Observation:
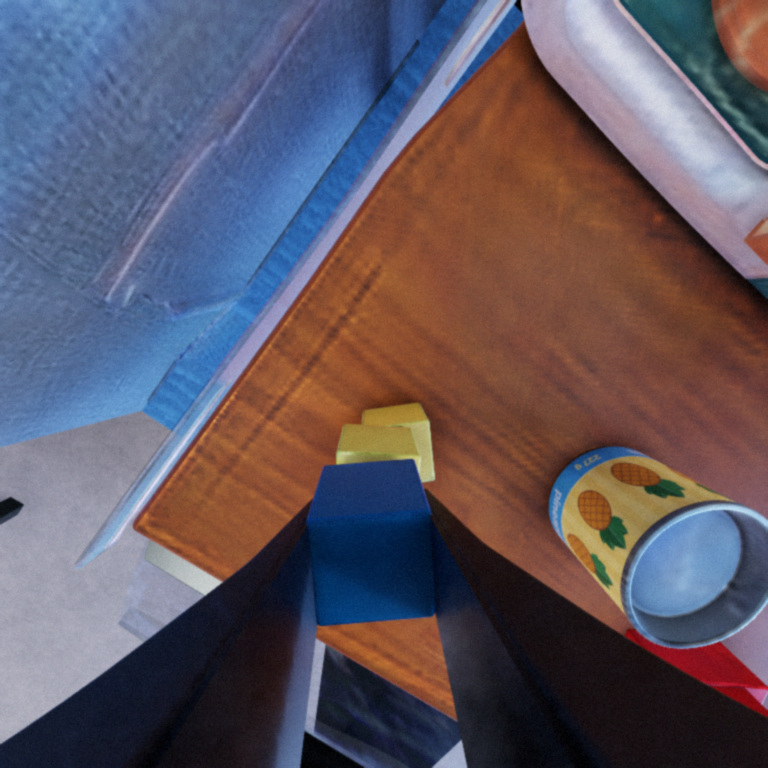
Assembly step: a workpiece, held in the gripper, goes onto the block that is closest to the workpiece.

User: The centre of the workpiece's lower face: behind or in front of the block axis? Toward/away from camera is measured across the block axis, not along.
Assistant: in front

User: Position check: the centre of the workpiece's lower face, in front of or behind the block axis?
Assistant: in front

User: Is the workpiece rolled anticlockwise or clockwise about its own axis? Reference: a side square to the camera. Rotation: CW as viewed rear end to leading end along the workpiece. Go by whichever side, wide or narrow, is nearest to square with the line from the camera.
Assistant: anticlockwise

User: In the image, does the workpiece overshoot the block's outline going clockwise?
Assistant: No.

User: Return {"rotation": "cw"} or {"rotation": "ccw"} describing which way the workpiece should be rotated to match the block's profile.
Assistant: {"rotation": "cw"}
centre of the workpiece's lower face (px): (372, 504)
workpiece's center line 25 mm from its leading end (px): (372, 559)
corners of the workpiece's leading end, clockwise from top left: (322, 464), (414, 457), (418, 541), (331, 548)
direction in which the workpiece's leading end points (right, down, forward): [-0.04, -0.20, 0.98]
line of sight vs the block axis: 30.6 degrees

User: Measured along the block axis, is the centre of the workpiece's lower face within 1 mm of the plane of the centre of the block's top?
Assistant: no
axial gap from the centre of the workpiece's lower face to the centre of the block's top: 0.009 m
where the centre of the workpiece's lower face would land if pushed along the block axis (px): (371, 489)
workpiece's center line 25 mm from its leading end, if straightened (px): (372, 561)
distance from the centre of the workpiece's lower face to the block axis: 0.003 m
